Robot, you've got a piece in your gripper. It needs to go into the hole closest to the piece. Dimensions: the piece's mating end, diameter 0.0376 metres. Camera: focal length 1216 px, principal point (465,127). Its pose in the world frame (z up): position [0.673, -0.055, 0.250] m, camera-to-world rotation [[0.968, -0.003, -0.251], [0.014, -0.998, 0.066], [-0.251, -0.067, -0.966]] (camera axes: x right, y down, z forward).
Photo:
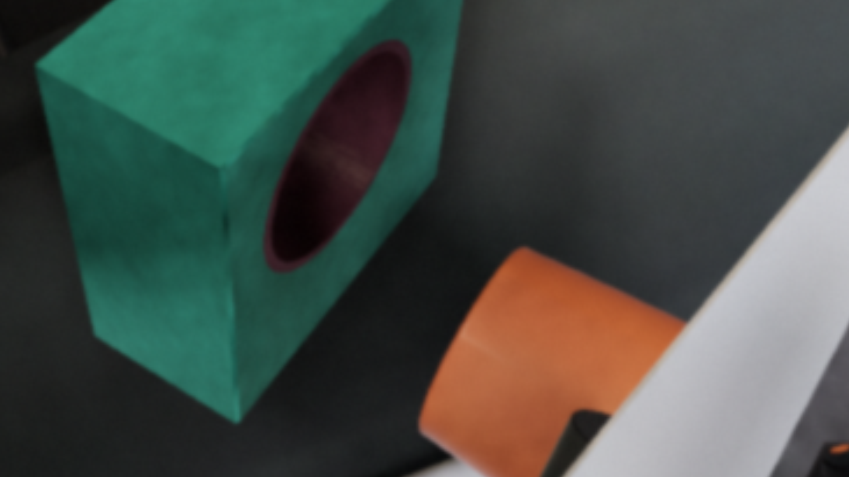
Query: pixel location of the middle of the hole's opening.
(342,157)
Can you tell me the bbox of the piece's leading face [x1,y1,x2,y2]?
[416, 245, 525, 431]
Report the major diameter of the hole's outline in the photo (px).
237
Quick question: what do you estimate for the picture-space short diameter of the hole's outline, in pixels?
78
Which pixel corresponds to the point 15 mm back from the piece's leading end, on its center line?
(553,384)
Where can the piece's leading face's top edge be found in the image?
(524,245)
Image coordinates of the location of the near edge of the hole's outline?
(306,132)
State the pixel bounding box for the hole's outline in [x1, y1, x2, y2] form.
[271, 50, 405, 261]
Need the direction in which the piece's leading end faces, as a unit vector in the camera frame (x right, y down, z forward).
[-0.86, -0.45, 0.24]
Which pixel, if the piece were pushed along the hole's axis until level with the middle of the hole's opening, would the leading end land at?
(308,244)
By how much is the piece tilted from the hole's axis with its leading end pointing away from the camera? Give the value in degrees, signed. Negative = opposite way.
-1
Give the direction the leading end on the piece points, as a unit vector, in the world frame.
[-0.89, 0.46, 0.01]
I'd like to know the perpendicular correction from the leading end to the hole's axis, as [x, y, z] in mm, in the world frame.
[7.3, 14.7, 4.2]
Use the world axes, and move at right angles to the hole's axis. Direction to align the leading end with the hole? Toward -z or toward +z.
+z
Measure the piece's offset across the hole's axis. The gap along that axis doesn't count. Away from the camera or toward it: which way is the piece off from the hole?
away
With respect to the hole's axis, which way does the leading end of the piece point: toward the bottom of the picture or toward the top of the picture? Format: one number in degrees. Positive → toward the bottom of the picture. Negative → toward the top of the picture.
-1
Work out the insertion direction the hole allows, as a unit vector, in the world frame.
[-0.89, 0.45, 0.00]
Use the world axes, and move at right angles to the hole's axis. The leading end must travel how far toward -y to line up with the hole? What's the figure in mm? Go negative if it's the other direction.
-14.7
